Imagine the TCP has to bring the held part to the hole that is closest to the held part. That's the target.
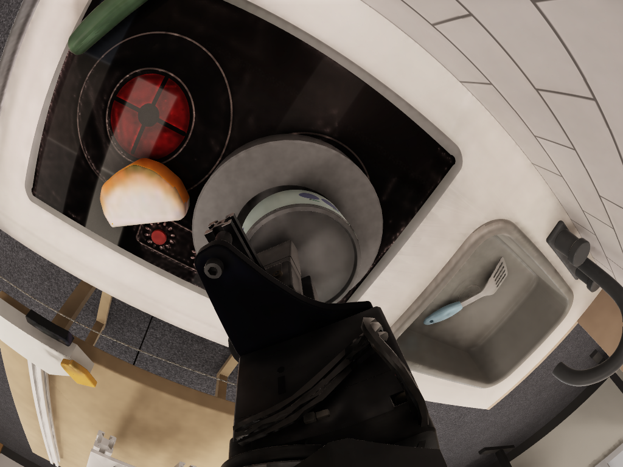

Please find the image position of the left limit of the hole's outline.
(234, 245)
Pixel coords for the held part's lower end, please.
(294, 242)
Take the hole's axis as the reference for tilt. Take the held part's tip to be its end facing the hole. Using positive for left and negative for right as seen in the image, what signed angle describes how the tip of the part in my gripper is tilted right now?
3°
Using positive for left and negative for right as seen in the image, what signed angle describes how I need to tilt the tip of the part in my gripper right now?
-3°
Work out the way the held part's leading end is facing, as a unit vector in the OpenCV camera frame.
[-0.16, -0.37, 0.91]
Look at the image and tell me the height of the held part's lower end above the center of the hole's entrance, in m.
0.005
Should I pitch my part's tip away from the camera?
No.
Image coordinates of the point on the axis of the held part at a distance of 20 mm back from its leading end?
(298, 257)
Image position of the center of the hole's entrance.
(288, 238)
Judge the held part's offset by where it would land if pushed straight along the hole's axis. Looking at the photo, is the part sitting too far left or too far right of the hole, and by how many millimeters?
Too far right, 3 mm
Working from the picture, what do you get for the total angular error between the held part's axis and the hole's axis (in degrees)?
5
